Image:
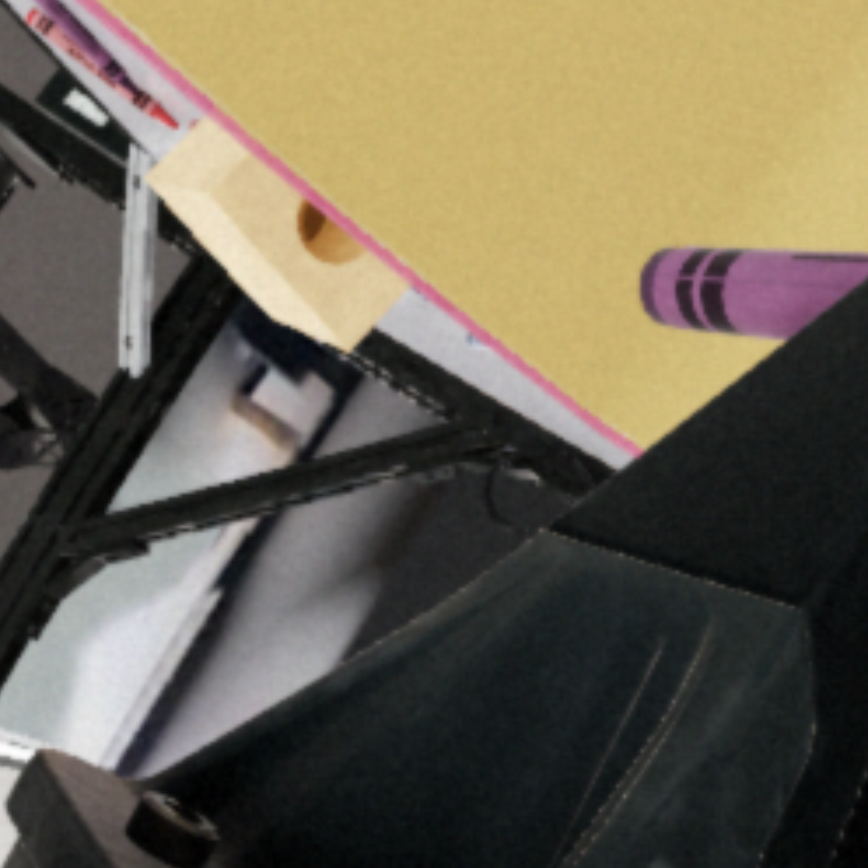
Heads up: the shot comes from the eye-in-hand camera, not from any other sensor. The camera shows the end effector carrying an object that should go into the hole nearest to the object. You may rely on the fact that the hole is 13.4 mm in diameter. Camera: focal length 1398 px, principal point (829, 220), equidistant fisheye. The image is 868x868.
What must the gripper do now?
Tilt the object's tail end 5° down in the image, pivoting on its leading end. Move the object 2.0 mm towards the camera. Then push it straight in.
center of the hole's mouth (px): (338, 220)
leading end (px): (668, 286)
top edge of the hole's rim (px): (348, 176)
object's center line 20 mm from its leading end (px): (800, 296)
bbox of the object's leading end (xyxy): [636, 247, 699, 326]
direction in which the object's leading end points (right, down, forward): [-0.68, -0.01, 0.73]
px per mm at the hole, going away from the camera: 6.0
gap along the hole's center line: 84.4 mm
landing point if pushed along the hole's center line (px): (351, 217)
